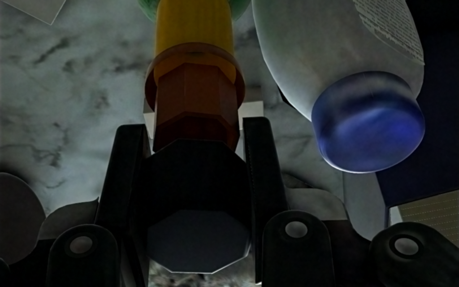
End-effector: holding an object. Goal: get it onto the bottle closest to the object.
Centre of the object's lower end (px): (195,173)
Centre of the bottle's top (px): (195,143)
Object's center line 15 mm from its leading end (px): (196,220)
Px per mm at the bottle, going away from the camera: 2.8
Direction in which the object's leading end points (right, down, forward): [-0.06, -0.67, 0.74]
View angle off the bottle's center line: 47°
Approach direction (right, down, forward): [-0.05, -0.73, 0.68]
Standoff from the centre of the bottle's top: 0.0042 m
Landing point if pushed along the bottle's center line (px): (195,160)
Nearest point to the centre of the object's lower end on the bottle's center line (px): (196,155)
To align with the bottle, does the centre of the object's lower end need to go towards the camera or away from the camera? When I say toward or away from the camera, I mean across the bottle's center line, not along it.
Towards
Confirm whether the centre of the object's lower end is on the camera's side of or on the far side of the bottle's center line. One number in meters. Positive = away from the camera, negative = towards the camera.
0.0066
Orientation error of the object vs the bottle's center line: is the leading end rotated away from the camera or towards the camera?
Away
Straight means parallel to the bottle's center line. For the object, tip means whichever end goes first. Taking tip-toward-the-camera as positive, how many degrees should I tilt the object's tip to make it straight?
4 degrees
